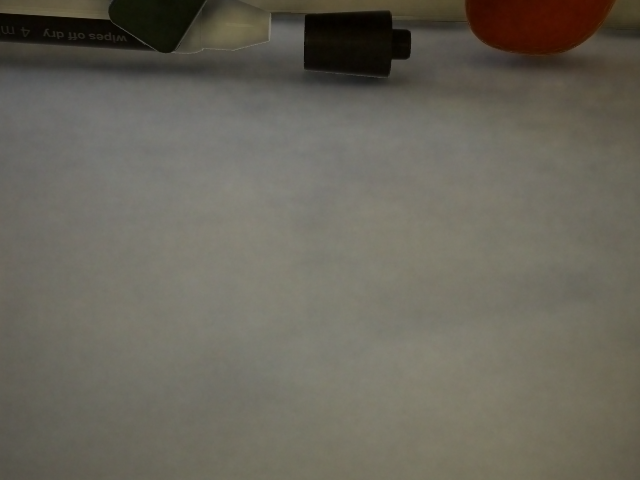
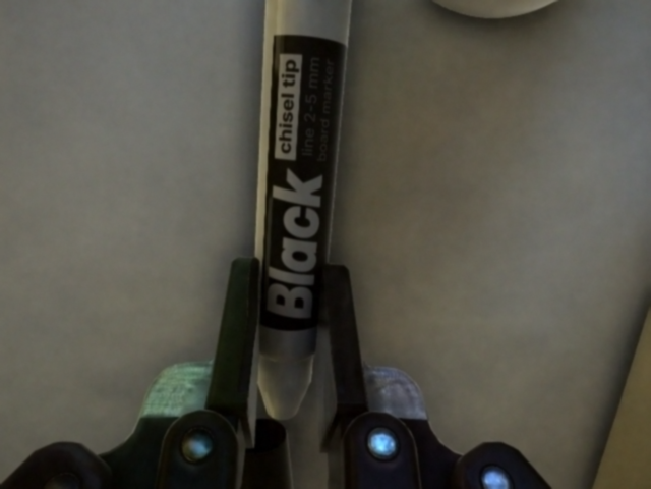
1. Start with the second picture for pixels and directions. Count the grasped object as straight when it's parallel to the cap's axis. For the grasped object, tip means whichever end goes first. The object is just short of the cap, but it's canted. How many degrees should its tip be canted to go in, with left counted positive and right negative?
-4.5°

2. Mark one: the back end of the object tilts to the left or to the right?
right

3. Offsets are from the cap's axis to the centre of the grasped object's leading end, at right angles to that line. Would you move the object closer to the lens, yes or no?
No

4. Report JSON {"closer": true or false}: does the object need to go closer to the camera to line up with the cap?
{"closer": false}

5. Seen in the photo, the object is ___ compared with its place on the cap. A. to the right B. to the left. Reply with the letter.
A

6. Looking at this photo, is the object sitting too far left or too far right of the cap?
It's sitting too far right.

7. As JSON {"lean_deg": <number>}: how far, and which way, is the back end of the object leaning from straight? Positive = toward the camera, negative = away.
{"lean_deg": 1.7}

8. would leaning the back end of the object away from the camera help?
yes
